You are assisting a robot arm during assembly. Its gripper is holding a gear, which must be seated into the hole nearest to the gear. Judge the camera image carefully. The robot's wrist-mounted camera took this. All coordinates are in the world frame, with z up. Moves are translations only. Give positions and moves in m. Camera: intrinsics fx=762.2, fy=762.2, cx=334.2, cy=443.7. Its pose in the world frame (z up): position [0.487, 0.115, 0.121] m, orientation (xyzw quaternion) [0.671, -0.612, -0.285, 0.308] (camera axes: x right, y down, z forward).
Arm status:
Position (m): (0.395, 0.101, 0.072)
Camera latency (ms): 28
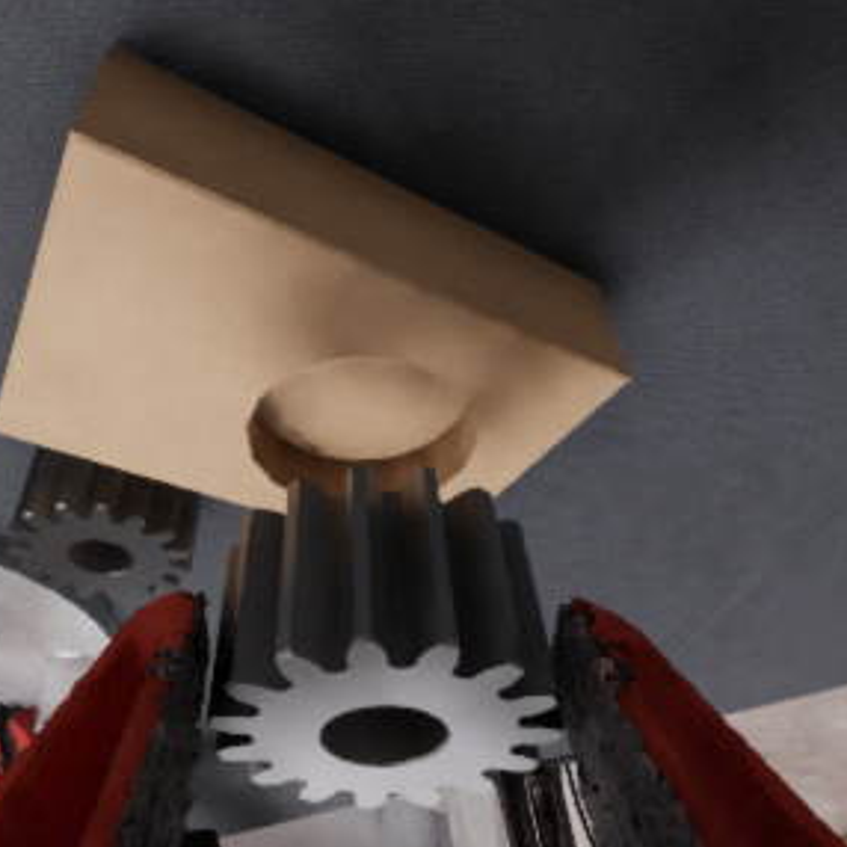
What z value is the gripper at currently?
0.072 m

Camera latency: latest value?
28 ms

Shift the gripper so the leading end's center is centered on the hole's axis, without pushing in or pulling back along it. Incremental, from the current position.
(-0.015, 0.000, 0.000)
